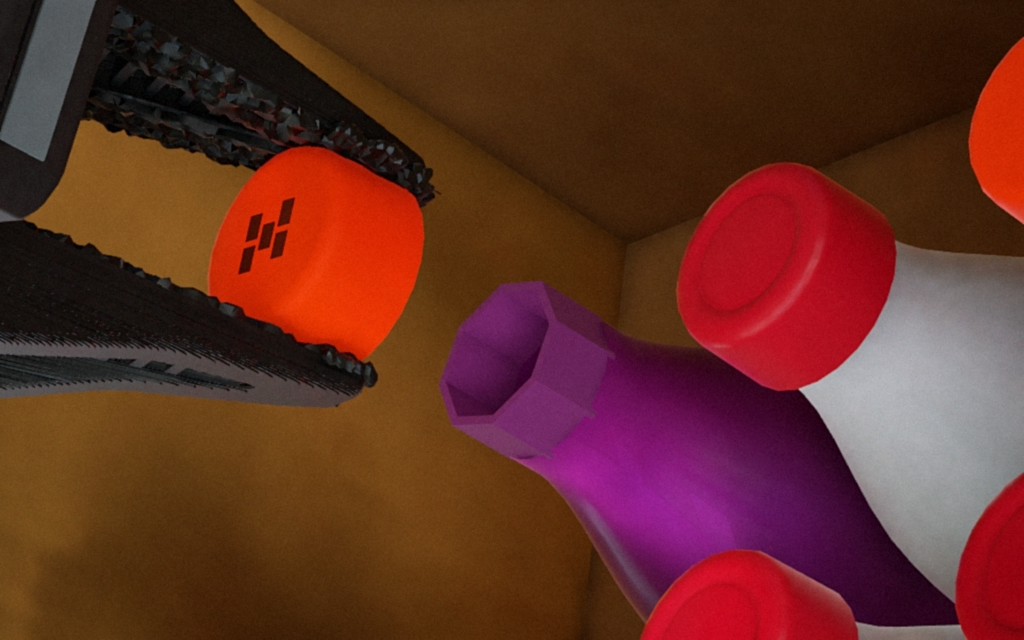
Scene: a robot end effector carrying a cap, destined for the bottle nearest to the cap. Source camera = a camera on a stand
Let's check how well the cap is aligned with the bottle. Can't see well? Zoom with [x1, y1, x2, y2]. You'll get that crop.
[110, 50, 560, 500]
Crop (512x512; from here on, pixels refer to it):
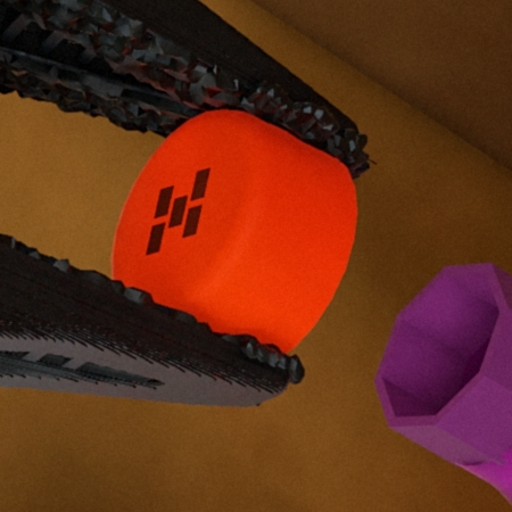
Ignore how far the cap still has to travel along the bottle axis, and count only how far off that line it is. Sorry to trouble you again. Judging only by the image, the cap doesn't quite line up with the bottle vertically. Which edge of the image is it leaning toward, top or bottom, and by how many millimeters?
Bottom, 1 mm
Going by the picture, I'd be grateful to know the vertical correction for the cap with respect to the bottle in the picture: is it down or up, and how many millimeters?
Up, 1 mm
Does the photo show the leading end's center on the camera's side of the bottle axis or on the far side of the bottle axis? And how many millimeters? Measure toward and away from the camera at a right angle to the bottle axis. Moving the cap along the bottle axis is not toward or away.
camera's side, 3 mm
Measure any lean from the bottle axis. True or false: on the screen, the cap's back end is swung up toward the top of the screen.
False
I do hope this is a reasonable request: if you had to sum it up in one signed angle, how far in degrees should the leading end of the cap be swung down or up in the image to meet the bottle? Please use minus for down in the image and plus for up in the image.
-4°
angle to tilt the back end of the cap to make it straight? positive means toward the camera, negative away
-2°
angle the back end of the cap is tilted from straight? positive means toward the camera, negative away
+2°
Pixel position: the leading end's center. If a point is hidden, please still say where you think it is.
[276, 260]
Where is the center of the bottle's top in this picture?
[440, 344]
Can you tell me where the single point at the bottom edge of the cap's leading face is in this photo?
[220, 367]
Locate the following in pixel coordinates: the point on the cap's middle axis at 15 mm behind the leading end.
[184, 214]
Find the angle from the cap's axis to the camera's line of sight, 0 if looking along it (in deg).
57°
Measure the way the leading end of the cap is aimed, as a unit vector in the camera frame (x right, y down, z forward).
[0.73, 0.37, 0.57]
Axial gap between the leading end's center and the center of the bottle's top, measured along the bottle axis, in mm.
29 mm
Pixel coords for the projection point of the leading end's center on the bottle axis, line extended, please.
[272, 244]
